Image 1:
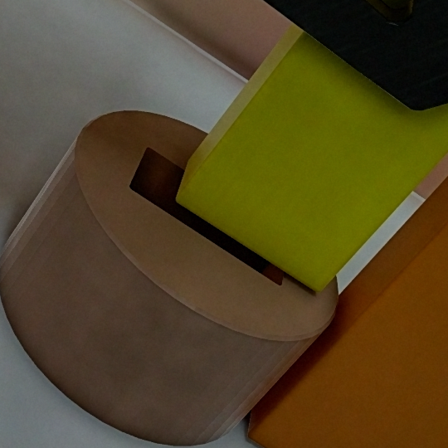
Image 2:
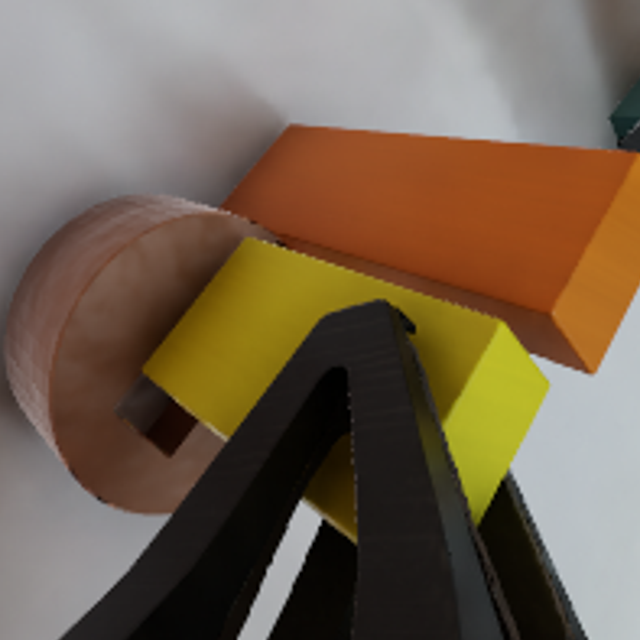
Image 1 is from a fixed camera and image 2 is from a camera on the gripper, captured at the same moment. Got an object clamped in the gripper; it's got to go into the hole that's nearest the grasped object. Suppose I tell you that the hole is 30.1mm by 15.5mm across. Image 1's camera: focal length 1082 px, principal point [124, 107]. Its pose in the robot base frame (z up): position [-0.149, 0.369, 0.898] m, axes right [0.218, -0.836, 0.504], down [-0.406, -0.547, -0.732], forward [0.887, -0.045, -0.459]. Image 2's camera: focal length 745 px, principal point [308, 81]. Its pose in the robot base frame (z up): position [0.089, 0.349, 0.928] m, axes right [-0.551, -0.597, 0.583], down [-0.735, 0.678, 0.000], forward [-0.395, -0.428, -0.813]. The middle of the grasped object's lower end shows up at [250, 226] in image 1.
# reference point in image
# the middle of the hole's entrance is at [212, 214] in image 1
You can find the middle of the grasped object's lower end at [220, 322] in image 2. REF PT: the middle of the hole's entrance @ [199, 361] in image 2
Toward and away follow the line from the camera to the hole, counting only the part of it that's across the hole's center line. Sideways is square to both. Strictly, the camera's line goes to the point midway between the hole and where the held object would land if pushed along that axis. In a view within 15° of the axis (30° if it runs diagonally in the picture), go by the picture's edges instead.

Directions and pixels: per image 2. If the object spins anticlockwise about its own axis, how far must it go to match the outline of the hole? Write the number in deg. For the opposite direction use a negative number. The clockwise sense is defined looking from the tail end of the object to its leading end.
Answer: -1.1
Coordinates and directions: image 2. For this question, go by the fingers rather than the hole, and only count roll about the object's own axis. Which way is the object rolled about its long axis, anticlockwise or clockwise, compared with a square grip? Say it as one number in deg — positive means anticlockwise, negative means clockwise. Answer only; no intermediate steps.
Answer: -0.3
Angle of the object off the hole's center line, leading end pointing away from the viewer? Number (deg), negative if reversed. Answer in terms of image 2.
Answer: -0.7
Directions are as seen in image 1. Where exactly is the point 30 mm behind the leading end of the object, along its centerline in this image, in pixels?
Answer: [356, 99]
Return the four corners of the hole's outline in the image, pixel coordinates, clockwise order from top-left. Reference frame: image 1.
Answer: [147, 146], [289, 238], [281, 287], [128, 187]
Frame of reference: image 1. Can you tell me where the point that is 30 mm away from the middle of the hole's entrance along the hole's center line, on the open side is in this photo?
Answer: [315, 83]
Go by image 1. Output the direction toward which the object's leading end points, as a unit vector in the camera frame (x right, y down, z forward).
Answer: [-0.50, 0.73, 0.47]
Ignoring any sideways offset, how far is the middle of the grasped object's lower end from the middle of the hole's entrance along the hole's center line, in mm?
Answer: 0.9 mm
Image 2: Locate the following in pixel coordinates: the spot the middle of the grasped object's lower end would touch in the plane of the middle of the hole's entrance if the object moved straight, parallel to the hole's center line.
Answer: [217, 321]
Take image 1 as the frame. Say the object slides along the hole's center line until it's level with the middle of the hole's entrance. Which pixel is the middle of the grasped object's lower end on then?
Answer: [247, 230]
